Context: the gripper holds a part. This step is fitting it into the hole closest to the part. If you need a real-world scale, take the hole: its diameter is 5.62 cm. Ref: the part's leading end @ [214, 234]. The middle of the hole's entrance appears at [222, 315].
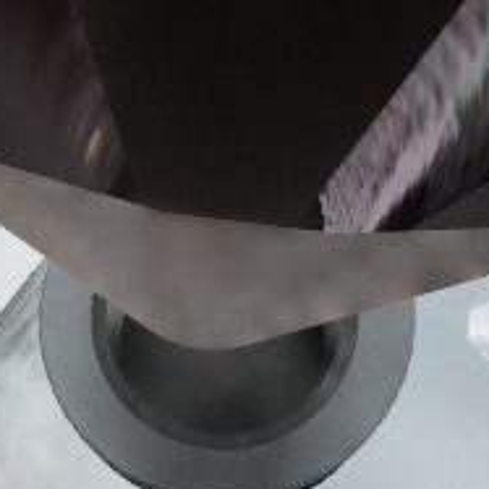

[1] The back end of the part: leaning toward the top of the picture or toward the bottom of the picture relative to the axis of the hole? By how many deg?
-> down, 9°
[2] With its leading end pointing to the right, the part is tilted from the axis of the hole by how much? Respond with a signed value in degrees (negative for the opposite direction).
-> -1
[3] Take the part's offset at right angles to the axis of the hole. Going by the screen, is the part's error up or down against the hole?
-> The error is up on the screen.
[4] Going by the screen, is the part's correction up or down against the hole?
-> The correction is down on the screen.
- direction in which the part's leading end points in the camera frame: [0.09, -0.07, 0.99]
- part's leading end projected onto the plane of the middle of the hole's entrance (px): [214, 243]
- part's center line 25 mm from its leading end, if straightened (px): [214, 197]
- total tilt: 9°
